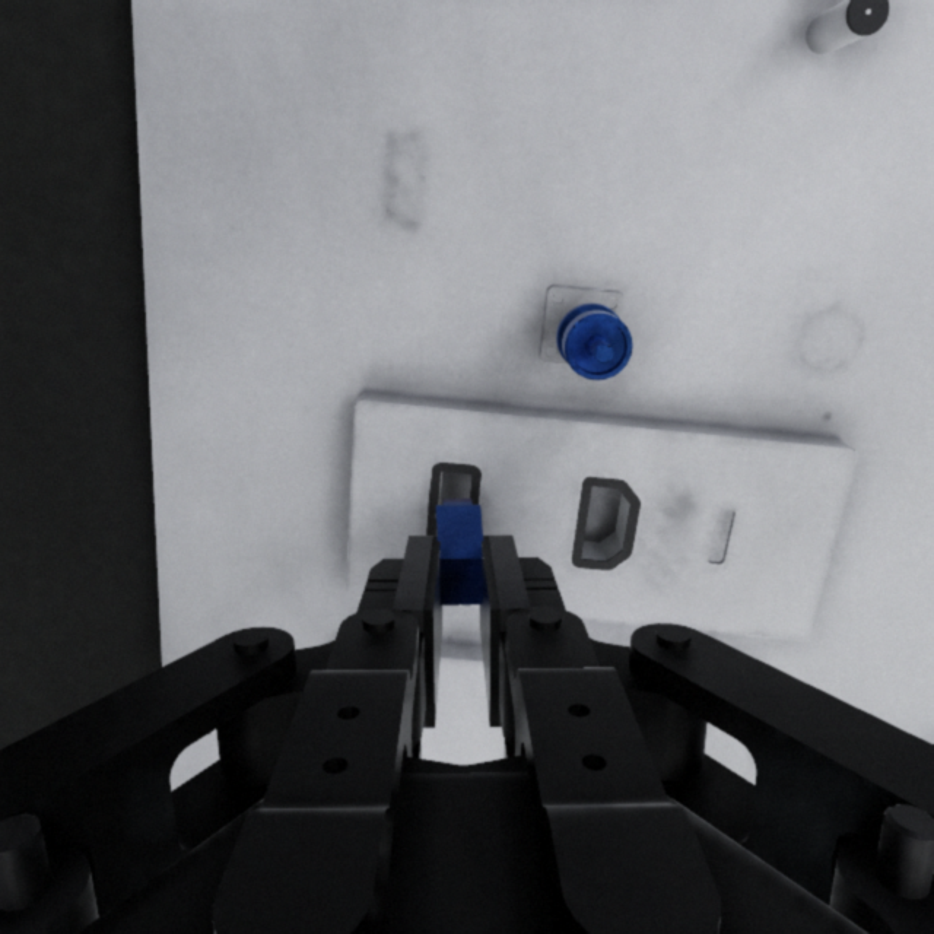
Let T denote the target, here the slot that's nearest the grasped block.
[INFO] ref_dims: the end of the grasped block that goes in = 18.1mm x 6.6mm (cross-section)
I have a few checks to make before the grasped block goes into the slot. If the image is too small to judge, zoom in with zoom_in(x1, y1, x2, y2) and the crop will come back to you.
zoom_in(330, 400, 540, 610)
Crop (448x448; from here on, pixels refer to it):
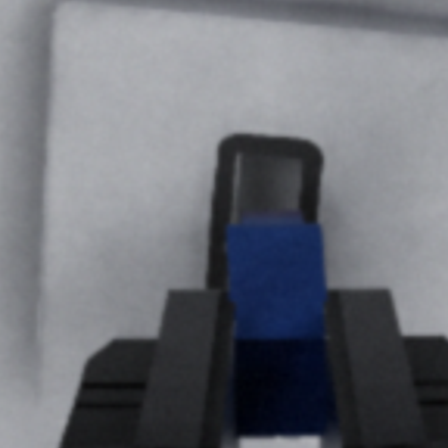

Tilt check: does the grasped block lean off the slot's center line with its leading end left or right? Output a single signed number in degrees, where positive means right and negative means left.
-3

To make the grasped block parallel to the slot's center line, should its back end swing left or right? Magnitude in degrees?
3 degrees left

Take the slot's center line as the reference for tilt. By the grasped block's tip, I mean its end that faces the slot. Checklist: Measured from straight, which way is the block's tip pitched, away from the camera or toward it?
The tip is pitched 4° away from the camera.

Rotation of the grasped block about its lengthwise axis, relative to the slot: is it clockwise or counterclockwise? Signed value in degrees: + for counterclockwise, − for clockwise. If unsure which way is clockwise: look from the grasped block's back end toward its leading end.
+6

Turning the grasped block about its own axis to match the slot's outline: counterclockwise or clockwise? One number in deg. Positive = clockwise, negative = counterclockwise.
+6

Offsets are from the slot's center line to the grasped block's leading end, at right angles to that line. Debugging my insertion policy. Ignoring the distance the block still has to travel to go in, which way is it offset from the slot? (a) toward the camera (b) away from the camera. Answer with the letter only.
b

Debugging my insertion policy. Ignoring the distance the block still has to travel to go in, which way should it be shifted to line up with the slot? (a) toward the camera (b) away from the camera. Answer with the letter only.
a
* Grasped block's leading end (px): (273, 288)
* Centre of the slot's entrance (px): (262, 237)
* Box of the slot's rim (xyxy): [222, 152, 304, 320]
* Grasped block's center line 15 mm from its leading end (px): (276, 339)
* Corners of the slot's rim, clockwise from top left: (235, 152), (304, 158), (288, 320), (222, 313)
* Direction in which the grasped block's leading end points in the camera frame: [-0.04, -0.25, 0.97]
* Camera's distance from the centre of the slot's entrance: 18.1 cm

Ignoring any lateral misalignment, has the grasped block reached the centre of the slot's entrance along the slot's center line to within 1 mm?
No
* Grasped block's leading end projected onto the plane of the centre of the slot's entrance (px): (275, 260)
